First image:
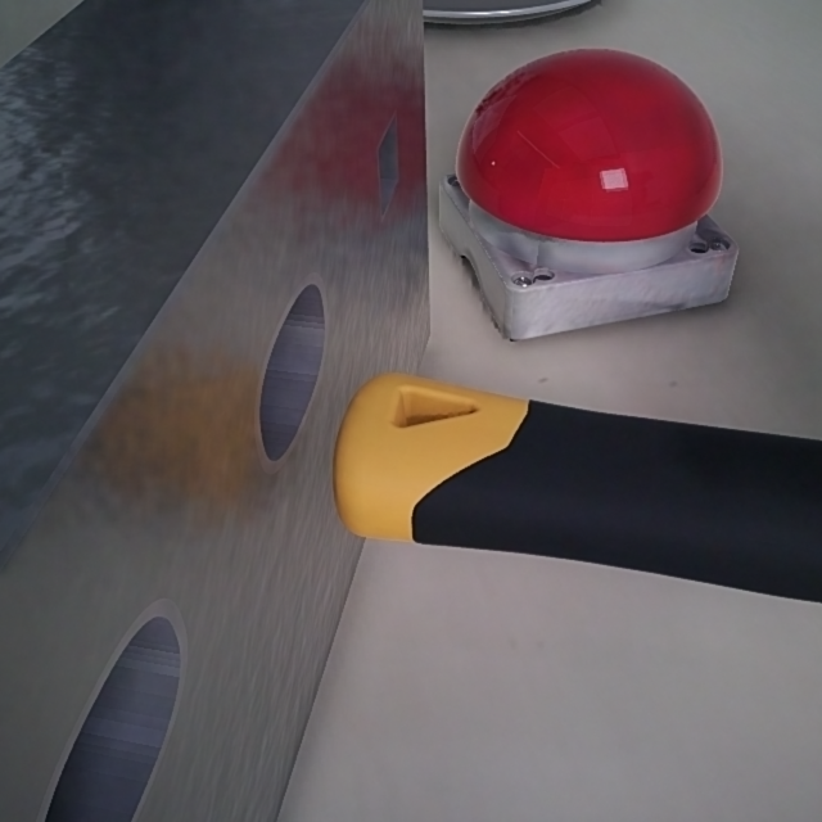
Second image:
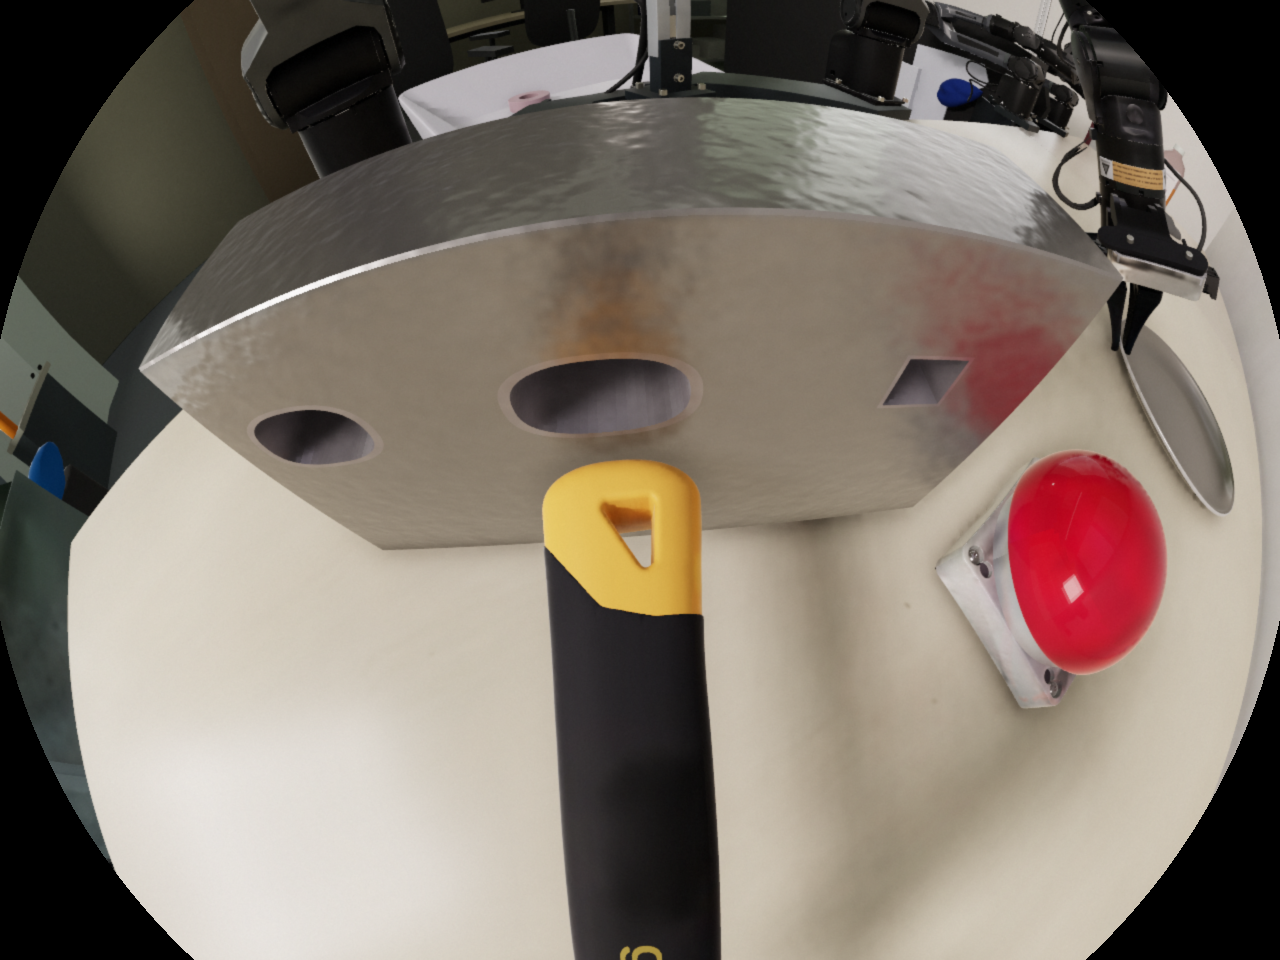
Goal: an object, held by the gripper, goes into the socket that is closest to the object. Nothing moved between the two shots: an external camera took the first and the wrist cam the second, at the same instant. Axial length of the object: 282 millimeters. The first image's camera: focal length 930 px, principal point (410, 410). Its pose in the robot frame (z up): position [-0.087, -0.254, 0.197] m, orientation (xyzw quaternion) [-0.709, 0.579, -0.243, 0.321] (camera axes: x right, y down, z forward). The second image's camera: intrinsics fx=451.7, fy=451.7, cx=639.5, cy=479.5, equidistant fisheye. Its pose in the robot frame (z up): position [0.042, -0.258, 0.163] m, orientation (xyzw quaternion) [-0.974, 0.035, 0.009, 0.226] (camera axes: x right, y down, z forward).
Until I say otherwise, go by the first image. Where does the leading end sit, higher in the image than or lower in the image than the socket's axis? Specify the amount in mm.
Lower, 13 mm
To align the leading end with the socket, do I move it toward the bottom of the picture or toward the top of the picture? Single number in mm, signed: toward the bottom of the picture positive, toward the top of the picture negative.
-13
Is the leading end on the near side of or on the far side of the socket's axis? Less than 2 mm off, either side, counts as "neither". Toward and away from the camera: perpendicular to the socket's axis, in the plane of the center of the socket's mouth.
Far side
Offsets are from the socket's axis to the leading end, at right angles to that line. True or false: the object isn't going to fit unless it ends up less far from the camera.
True
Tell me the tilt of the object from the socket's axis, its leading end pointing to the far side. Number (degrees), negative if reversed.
-1
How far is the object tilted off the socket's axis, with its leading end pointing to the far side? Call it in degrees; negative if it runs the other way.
-1
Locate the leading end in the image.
(342, 447)
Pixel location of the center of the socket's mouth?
(295, 369)
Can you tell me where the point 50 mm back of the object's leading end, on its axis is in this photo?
(598, 482)
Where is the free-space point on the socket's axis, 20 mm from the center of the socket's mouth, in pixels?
(402, 382)
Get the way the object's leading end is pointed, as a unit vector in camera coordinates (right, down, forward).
[-0.98, -0.13, 0.16]
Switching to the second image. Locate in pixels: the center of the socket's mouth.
(600, 400)
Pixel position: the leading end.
(619, 474)
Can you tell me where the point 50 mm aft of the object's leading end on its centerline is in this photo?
(634, 694)
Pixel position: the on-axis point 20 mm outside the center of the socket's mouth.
(602, 488)
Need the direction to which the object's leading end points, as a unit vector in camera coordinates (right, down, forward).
[-0.07, -0.90, 0.43]
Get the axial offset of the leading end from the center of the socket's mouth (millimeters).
7 mm
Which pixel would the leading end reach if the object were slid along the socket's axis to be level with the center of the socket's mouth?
(618, 449)
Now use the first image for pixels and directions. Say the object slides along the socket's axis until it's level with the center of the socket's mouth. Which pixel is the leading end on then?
(310, 443)
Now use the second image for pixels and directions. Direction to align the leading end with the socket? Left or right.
Left
